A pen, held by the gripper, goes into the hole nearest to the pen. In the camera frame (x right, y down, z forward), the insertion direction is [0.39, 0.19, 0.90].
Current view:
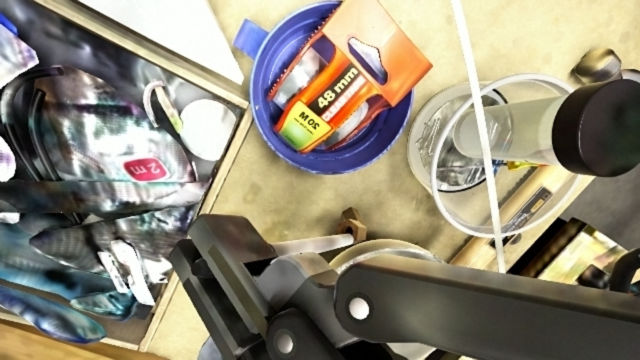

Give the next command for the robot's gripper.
Swing the pen's tail end 3.0° toward the top of the picture, pivoting on its leading end. Shift the pen 5.6 mm toward the top of the picture and 1.4 mm to the far side. Then guide it straight in.
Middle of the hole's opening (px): x=347, y=231
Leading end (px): x=348, y=239
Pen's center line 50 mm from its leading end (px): x=324, y=244
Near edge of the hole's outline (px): x=352, y=231
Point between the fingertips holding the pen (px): x=209, y=233
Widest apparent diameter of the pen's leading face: 11 px
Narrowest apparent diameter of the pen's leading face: 11 px
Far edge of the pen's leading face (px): x=342, y=239

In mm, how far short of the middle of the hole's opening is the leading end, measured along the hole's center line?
Hard to tell at this size: probably 0 to 20 mm. A closer look would help.
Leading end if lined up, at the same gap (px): x=346, y=231
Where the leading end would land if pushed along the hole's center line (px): x=348, y=239
